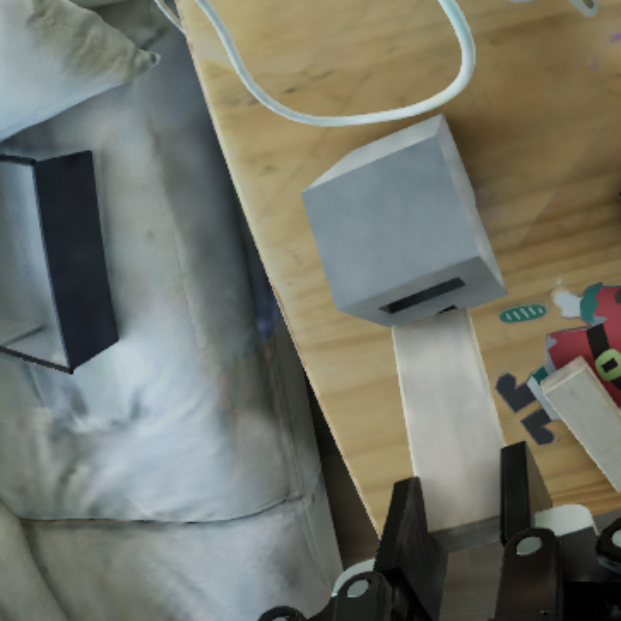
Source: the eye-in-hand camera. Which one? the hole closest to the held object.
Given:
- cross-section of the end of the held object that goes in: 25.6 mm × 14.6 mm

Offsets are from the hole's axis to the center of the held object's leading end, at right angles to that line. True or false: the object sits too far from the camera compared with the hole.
True

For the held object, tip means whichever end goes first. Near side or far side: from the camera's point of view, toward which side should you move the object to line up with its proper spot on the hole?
Near side

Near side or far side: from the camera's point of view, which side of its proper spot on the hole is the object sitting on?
Far side

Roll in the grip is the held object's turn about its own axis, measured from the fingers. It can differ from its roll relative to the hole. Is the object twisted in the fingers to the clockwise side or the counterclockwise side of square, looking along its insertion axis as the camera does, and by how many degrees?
the clockwise side, 11 degrees

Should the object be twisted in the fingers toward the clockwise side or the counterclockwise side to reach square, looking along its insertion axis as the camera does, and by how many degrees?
the counterclockwise side, 11 degrees

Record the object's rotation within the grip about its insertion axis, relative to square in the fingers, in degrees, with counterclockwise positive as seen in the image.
-11°

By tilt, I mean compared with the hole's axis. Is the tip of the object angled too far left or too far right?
Too far right

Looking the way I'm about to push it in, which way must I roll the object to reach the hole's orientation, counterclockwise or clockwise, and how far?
Counterclockwise, 10°.

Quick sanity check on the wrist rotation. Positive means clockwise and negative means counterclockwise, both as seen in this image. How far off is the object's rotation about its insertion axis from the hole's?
10°

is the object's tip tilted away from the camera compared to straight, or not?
yes

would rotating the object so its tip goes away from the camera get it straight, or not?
no

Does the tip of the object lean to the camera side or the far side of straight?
It leans to the far side, by 37°.
